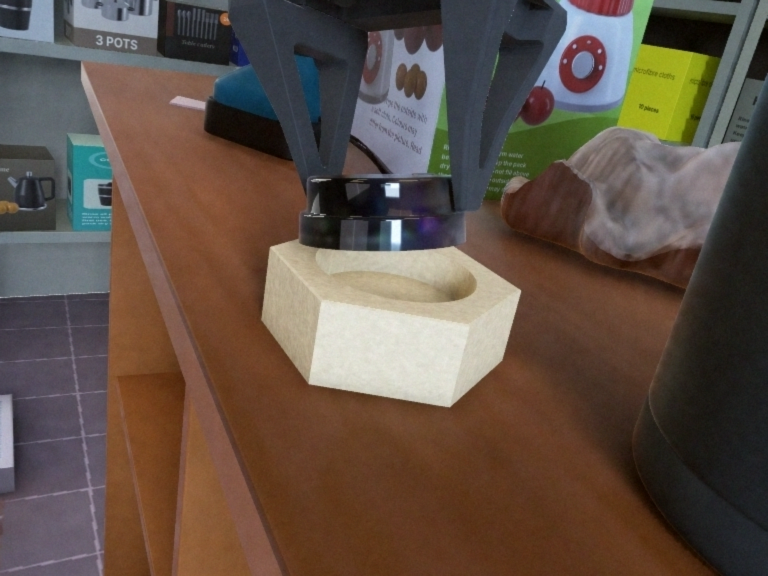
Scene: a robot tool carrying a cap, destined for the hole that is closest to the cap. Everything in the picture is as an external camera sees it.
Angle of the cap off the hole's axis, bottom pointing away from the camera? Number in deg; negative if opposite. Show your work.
If it were straight, the cap would be seen about 72° from end-on
It's seen about 83° from end-on
Its upper end leans 83 - 72 = 11° further from the camera, so its bottom points nearer to the camera
So: -11
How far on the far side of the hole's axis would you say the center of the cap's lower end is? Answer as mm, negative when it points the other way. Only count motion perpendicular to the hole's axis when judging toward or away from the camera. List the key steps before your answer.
Bottom at (382, 239), hole at (396, 267)
Gap along the axis ≈ 12.6 mm
Pushed straight in, it lands at (376, 271)
Its miss has a component of 6.9 px nearer to the camera
Scale that way ≈ 0.9 px/mm
Offset = 6.9 / 0.9 = 7.7 mm
So: -7.7
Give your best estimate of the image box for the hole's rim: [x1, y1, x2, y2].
[315, 239, 476, 302]
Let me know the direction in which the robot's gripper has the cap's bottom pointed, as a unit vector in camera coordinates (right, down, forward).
[0.00, 0.98, 0.19]
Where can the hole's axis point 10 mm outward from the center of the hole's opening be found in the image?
(401, 243)
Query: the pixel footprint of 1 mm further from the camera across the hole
0.9
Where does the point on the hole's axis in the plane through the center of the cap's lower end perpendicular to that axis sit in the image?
(402, 237)
